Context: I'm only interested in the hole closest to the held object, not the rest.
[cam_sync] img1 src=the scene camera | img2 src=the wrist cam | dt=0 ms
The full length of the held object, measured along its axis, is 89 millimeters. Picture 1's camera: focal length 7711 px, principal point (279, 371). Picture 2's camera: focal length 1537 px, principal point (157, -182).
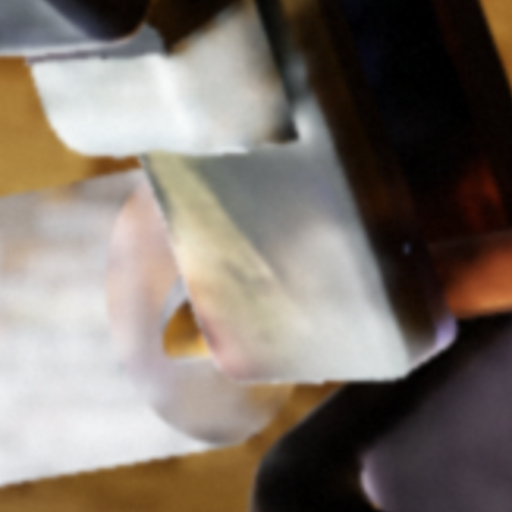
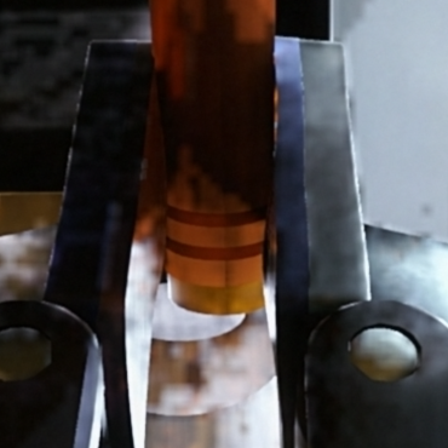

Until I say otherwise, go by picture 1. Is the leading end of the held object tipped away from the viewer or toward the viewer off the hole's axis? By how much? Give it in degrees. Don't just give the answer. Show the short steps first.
Leading end at (196, 323)
30 mm back along its center line: (443, 281)
If it were straight, that would be at (442, 277)
The difference has a component of 0.7 px away from the viewer
At about 7.67 px/mm, that's 0.7 / 7.67 = 0.1 mm
Its tail end leans asin(0.1 / 30) = 0° that way
Final answer: 0°

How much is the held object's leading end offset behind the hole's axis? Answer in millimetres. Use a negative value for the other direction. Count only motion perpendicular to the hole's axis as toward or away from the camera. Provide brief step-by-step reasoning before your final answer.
Picture 1: leading end at (196, 323), hole at (207, 302)
Picture 2: leading end at (221, 298), hole at (181, 311)
Let g be the gap along the axis, d the offset away from picture 1's camera, and s the offset downward in picture 1
s ≈ 1.6 mm
In picture 1 it looks -1.3 mm out along the axis: 0.73 g + 0.69 d = -1.3
In picture 2 it looks 4.3 mm across the axis (right is positive): -0.9 d + 0.44 s = 4.3
Solving: g = 2.0 mm, d = -4.0 mm
Final answer: -4.0

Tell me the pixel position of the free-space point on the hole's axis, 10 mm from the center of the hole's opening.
(287, 287)

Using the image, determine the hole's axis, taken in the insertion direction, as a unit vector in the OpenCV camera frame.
[-0.72, 0.13, 0.68]

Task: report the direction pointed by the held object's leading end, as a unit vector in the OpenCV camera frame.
[-0.72, 0.12, 0.68]

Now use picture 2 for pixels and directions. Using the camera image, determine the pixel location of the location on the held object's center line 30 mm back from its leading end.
(214, 87)

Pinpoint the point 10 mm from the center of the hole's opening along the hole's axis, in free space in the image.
(177, 247)

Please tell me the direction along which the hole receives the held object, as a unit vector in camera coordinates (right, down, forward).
[0.04, 0.84, 0.54]

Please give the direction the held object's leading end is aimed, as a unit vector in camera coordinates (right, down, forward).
[0.04, 0.84, 0.53]

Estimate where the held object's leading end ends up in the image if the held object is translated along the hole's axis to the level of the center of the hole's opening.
(221, 310)

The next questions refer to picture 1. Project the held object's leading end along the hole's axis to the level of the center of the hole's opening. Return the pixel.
(180, 326)

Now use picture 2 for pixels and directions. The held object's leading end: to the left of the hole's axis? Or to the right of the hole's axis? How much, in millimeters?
right, 4.3 mm

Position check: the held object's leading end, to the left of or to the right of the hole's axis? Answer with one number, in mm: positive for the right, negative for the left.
4.3
